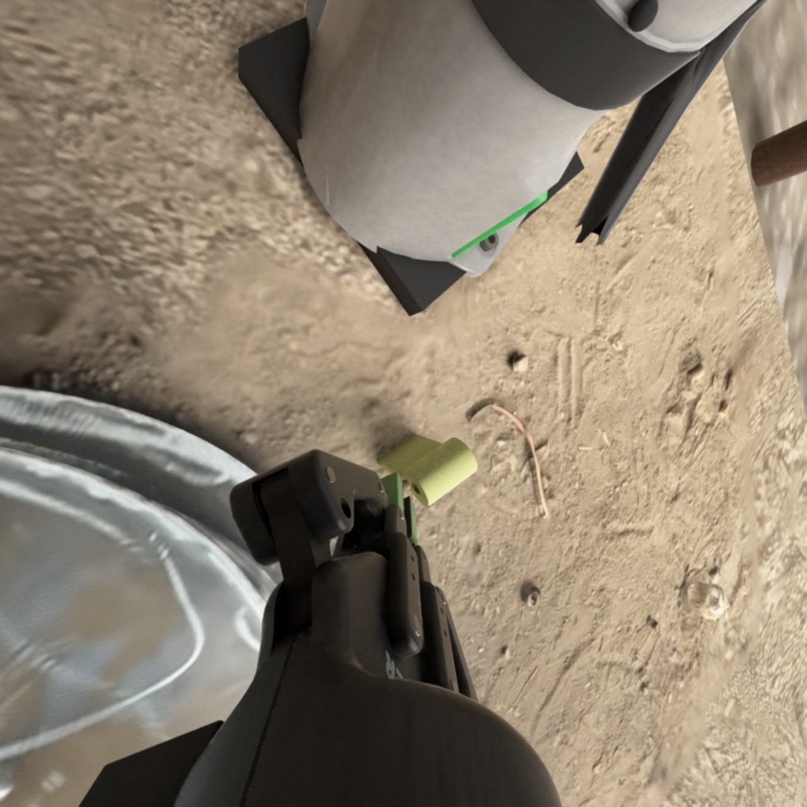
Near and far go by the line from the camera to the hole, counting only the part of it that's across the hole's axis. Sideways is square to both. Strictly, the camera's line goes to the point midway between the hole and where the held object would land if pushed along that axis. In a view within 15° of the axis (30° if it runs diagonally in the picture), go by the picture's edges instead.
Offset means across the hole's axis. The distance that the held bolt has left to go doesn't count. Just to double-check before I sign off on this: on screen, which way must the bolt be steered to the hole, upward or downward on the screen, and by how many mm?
Downward, 4.4 mm
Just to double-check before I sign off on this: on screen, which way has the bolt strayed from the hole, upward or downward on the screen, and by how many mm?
Upward, 4.4 mm
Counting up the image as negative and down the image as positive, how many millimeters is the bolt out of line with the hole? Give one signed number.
-4.4 mm
